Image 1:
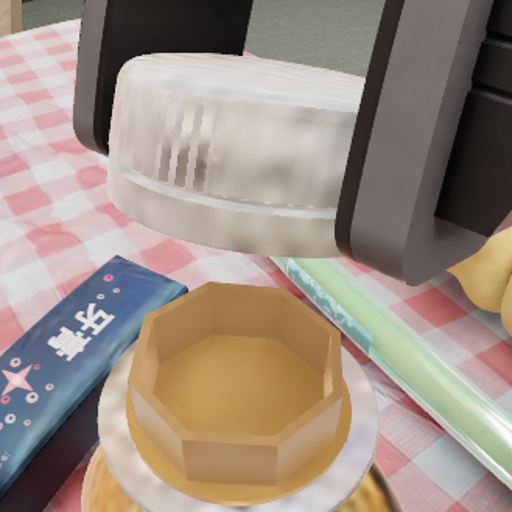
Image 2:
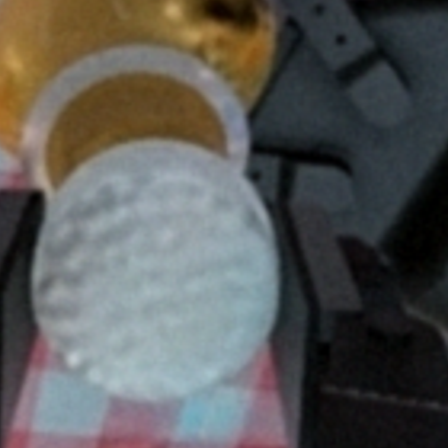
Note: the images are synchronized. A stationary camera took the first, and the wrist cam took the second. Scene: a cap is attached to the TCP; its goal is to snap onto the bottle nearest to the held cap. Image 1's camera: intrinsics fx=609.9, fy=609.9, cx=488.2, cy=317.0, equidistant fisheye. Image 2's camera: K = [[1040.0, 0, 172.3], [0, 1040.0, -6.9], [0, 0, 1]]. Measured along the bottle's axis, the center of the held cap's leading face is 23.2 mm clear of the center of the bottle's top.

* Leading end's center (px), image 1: [265, 194]
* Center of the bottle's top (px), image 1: [237, 354]
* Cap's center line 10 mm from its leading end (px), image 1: [280, 106]
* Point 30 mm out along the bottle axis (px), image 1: [247, 149]
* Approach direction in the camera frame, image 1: [-0.29, 0.72, 0.63]
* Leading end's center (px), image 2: [157, 251]
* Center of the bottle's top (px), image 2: [141, 185]
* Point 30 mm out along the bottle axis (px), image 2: [160, 299]
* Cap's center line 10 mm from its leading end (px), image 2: [155, 280]
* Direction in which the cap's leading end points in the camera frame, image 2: [0.00, -0.17, 0.99]
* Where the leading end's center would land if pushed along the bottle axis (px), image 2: [142, 168]
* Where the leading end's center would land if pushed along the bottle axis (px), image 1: [255, 340]

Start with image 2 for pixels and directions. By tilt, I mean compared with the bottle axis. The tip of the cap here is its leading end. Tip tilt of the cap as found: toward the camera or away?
As found, the tip is tilted 14° away from the camera.

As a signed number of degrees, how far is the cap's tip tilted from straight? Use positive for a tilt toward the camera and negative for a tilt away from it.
-14°

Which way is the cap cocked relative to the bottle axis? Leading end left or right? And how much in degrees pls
Right, 5 degrees

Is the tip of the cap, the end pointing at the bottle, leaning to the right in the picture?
Yes

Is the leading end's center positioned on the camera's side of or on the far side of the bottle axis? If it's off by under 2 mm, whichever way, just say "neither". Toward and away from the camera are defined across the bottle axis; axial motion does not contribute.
Camera's side

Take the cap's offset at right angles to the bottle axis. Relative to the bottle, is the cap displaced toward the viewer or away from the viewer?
Toward the viewer

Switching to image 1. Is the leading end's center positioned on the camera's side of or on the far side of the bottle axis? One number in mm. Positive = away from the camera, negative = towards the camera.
+2.6
